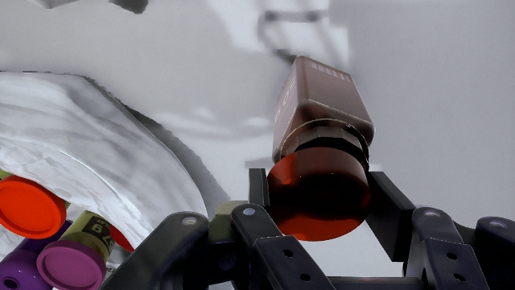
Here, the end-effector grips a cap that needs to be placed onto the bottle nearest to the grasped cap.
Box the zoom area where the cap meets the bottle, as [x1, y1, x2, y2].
[220, 60, 430, 270]
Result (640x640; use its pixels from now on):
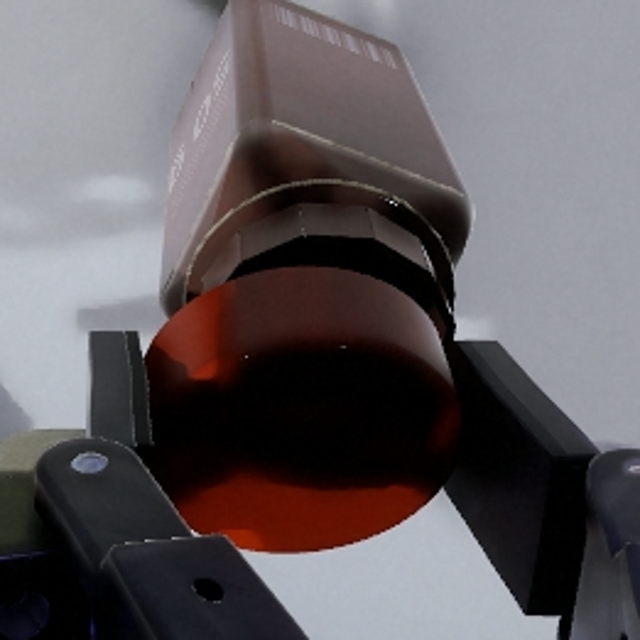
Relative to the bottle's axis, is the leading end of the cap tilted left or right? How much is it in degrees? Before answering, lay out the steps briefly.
Leading end at (289, 382)
10 mm back along its center line: (299, 433)
If it were straight, that would be at (294, 425)
The difference has a component of 3.9 px right
At about 7.36 px/mm, that's 3.9 / 7.36 = 0.5 mm
Its back end leans asin(0.5 / 10) = 3° that way, so its leading end points left
So: Left, 3°
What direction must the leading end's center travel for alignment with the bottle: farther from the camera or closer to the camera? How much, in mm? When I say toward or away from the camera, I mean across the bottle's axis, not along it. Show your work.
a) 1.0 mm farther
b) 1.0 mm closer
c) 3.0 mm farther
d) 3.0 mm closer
Leading end at (289, 382), bottle at (325, 347)
Gap along the axis ≈ 6.6 mm
Pushed straight on, it lands at (286, 357)
Its miss has a component of 5.7 px farther from the camera
Scale that way ≈ 5.62 px/mm
Offset = 5.7 / 5.62 = 1.0 mm
So: b
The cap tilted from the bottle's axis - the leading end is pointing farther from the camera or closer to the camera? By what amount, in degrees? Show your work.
If it were straight, the cap would be seen about 35° from end-on
It's seen about 45° from end-on
Its back end leans 45 - 35 = 10° farther from the camera, so its leading end points closer to the camera
So: Closer, 10°
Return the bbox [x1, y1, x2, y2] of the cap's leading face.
[137, 263, 442, 484]
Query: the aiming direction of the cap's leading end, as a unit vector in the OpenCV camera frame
[-0.01, -0.62, 0.79]
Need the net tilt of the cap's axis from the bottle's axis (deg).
10°
